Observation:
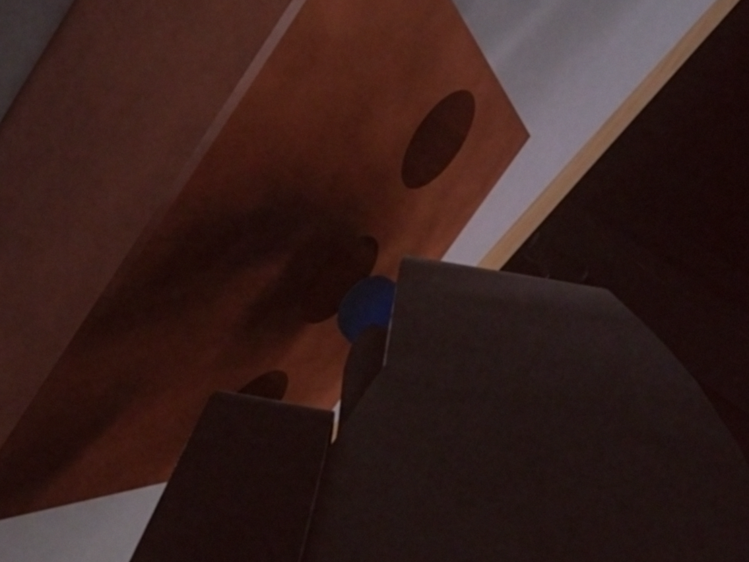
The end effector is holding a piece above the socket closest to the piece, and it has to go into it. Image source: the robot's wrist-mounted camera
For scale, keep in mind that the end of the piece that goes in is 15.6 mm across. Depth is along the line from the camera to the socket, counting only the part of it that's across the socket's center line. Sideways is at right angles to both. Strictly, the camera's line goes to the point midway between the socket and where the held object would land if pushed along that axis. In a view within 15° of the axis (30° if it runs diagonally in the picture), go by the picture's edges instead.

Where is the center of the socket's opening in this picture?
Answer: (340, 280)
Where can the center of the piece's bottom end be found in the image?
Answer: (361, 303)
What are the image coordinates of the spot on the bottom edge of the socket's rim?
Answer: (306, 322)
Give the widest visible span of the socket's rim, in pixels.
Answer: 108 px
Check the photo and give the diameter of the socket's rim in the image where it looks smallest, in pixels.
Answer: 45 px
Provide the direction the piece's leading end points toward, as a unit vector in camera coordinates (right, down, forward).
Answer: [-0.65, -0.49, 0.58]
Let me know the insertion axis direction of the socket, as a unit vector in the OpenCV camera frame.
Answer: [-0.71, -0.57, 0.41]
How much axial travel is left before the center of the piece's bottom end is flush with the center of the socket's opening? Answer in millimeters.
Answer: 4.6 mm
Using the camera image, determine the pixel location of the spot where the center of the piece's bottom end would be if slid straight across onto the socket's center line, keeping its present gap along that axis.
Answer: (361, 297)
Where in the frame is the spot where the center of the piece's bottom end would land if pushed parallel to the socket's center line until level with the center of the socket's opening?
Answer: (341, 286)
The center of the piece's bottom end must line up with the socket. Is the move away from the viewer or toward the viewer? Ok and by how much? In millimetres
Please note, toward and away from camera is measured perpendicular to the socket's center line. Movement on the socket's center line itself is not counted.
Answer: Toward, 1.6 mm
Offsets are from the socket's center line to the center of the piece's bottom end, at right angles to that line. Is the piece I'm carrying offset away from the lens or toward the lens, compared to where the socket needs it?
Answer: It's offset away from the lens.
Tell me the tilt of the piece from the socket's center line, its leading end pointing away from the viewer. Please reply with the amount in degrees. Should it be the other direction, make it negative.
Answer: +11.4
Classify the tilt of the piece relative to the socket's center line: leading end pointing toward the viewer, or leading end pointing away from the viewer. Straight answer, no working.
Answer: Away
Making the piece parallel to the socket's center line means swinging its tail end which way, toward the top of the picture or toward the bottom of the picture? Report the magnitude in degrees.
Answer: Down, 0.7 degrees
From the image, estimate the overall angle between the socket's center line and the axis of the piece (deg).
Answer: 11.4 degrees
